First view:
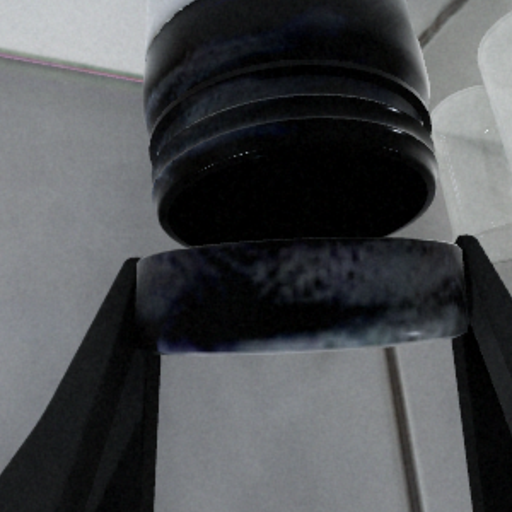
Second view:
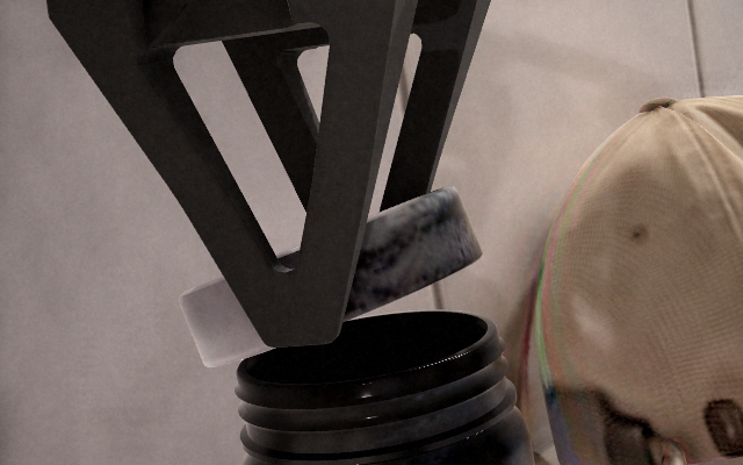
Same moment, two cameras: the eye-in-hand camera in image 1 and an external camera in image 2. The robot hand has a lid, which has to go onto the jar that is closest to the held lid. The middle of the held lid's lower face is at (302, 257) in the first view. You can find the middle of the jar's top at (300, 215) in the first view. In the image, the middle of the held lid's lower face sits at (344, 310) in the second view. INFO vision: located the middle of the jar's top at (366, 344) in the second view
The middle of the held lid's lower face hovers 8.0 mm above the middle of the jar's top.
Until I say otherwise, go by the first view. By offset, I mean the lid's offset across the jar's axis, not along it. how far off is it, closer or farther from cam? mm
farther, 4 mm

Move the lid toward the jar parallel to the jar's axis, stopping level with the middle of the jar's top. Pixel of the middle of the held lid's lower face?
(298, 223)

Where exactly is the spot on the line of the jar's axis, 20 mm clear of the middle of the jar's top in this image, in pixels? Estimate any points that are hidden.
(311, 310)

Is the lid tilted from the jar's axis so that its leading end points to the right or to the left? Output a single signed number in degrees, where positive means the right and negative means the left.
4

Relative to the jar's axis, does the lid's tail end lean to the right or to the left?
Left

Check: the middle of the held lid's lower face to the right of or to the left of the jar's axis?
Left

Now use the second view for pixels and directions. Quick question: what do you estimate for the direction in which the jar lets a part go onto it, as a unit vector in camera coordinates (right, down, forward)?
[0.17, 0.97, 0.16]

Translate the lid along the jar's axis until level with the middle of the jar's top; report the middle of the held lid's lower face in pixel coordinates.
(350, 345)

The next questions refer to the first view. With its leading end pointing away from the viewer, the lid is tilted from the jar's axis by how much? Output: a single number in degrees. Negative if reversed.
-14

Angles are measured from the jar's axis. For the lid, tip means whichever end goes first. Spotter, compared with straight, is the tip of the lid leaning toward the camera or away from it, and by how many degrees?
Toward the camera, 14°

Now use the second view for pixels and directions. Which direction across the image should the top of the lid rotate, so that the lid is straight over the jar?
Right
